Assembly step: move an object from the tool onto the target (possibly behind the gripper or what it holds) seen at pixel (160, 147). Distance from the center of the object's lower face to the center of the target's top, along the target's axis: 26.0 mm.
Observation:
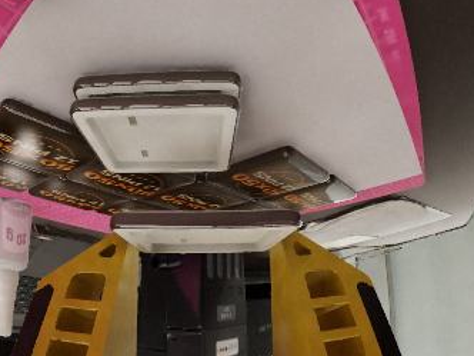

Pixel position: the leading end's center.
(204, 224)
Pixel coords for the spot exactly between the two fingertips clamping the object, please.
(204, 231)
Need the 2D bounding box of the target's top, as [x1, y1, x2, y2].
[63, 105, 243, 174]
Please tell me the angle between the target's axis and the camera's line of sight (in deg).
65
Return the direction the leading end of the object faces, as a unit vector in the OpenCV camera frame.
[0.00, -0.91, 0.41]
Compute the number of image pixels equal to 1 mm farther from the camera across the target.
1.3
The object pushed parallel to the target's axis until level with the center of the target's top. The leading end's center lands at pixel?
(203, 150)
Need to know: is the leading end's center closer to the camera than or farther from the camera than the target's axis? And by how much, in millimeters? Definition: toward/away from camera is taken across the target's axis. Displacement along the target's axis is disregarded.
2.7 mm farther
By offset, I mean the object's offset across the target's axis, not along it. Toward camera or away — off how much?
2.7 mm away from the camera.
